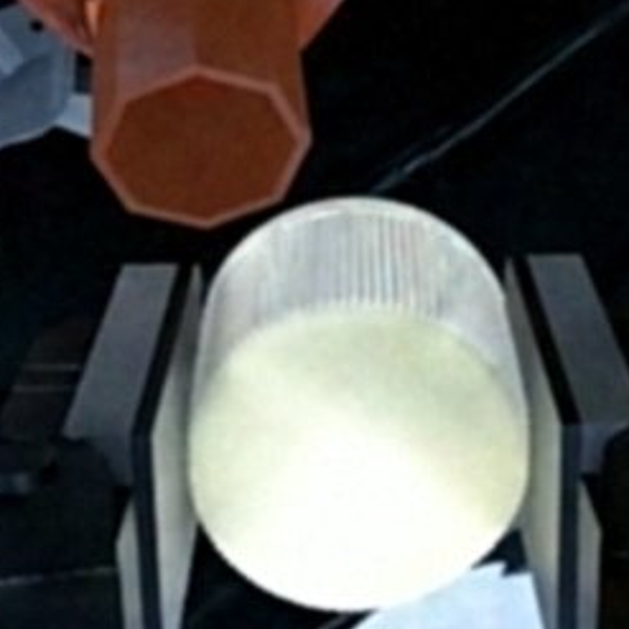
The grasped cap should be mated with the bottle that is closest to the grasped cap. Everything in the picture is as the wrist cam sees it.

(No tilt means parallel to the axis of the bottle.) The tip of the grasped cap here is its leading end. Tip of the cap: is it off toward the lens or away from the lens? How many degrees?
Away from the lens, 24°
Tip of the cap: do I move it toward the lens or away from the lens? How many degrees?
Toward the lens, 24°
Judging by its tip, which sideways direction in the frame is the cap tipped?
Right
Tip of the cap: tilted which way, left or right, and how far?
4° to the right
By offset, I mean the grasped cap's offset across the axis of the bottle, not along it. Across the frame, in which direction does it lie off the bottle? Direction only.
right
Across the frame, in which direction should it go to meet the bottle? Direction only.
left
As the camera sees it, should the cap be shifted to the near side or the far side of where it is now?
the near side
